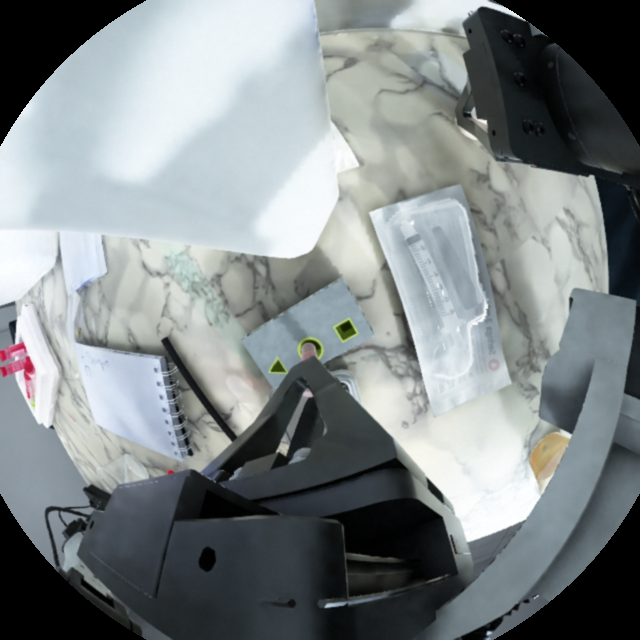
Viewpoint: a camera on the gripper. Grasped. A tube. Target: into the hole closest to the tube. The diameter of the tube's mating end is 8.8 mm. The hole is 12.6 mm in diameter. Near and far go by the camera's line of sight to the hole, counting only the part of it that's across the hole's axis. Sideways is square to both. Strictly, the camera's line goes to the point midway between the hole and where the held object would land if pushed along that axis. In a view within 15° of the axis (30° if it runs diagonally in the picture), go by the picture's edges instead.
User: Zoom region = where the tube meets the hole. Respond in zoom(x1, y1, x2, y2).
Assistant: zoom(250, 300, 350, 400)
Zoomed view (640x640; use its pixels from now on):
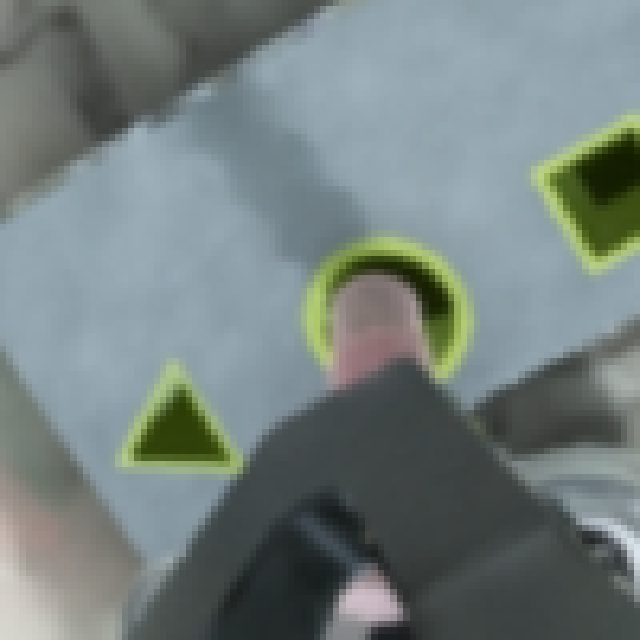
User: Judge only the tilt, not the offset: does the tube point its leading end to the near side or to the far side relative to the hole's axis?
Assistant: near side
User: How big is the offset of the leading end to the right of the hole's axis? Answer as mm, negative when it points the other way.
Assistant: -1.3
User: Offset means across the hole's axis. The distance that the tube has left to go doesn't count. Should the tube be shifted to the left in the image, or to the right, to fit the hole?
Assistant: It should be shifted to the right.
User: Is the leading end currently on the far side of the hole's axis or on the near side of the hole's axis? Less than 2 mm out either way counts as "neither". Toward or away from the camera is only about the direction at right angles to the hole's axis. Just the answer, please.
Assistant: neither
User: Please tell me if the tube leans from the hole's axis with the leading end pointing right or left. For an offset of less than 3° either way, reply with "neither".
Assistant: left
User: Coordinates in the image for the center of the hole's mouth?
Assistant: [387, 319]
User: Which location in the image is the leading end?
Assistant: [374, 311]
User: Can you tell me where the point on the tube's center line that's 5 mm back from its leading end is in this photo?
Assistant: [378, 341]
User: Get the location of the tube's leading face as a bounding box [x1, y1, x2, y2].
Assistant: [331, 273, 418, 347]
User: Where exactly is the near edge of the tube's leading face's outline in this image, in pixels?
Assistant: [392, 275]
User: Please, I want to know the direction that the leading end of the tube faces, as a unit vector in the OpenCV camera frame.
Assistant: [-0.09, -0.43, 0.90]
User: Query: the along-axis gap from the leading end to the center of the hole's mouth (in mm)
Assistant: 2.8
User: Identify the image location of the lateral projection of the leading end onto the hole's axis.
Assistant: [383, 329]
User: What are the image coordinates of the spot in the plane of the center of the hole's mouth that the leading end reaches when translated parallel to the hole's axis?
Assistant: [379, 301]
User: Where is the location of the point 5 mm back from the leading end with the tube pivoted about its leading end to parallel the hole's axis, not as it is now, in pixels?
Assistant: [366, 329]
